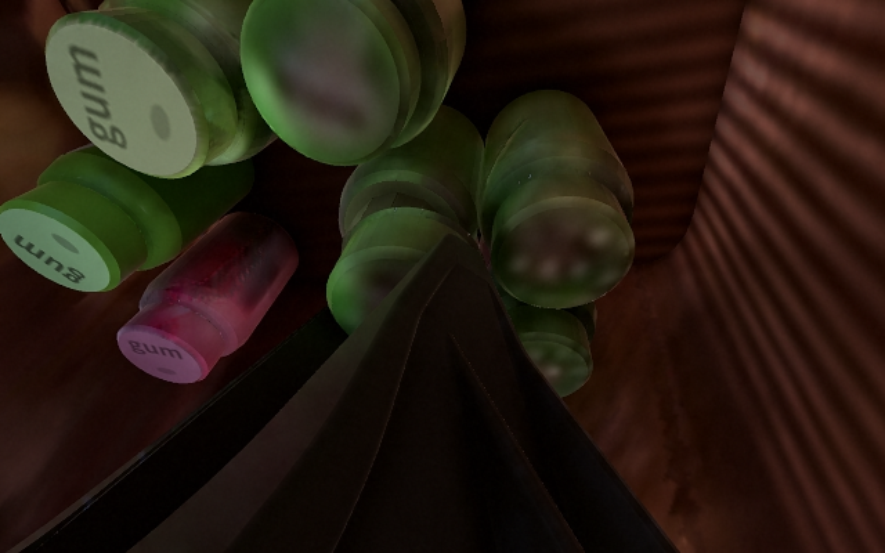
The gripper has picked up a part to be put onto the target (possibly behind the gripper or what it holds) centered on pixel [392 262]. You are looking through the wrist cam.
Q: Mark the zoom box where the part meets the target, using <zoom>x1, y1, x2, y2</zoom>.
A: <zoom>290, 140, 590, 440</zoom>
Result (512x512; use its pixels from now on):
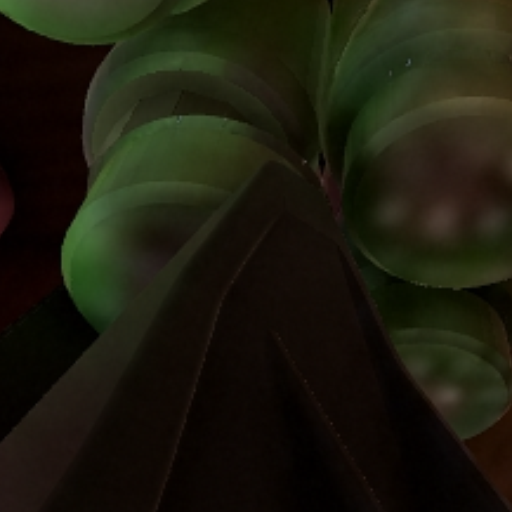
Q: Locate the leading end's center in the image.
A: (210,223)
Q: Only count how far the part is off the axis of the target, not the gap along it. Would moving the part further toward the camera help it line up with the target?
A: No
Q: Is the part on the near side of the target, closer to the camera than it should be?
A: Yes
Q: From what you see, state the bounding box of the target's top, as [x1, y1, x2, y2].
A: [85, 130, 264, 277]
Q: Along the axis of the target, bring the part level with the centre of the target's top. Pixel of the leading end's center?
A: (219,194)
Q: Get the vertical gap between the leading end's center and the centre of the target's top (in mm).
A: 8 mm
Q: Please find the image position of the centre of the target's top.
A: (174,210)
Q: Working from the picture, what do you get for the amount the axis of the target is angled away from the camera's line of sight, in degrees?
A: 40°
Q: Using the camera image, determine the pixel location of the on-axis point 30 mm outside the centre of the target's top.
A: (124,340)
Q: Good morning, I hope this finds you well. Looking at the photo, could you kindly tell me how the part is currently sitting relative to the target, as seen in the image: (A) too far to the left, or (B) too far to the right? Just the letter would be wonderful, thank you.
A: B
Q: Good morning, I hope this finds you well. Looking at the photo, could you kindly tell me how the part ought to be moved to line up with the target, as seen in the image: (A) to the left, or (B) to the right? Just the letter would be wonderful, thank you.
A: A
